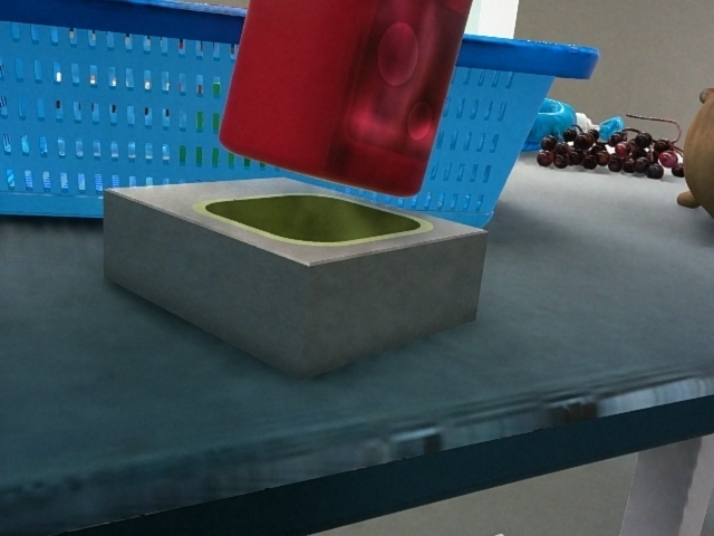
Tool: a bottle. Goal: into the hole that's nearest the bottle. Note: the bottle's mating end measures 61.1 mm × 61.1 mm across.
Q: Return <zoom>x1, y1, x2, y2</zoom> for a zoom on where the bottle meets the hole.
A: <zoom>140, 0, 500, 360</zoom>
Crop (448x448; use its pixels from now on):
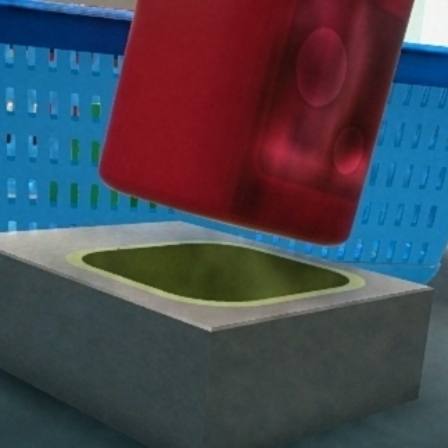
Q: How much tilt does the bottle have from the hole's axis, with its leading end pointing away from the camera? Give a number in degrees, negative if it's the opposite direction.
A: -7
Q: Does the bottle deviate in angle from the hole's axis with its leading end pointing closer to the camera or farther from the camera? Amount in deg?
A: Closer, 7°
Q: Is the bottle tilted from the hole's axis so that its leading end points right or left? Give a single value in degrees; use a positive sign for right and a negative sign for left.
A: -10
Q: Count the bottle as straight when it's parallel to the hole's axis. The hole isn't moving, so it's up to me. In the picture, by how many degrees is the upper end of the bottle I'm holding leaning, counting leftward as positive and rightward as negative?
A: -10°
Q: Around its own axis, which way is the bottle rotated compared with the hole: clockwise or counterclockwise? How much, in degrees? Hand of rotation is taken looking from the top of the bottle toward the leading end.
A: 0°
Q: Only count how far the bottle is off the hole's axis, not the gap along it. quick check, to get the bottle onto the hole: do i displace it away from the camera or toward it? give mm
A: toward the camera, 5.0 mm
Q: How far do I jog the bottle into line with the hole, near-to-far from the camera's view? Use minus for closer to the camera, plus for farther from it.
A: -5.0 mm
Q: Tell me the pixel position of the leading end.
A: (221, 218)
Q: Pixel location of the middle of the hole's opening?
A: (217, 268)
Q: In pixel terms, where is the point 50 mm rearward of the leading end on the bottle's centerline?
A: (266, 42)
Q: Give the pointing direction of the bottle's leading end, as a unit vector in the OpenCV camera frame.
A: [-0.25, 0.96, 0.14]
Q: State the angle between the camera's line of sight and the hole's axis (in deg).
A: 78°
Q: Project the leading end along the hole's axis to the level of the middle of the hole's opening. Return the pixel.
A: (218, 264)
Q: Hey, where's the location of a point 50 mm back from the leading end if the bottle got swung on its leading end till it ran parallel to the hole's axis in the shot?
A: (236, 34)
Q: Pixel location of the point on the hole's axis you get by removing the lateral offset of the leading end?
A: (220, 221)
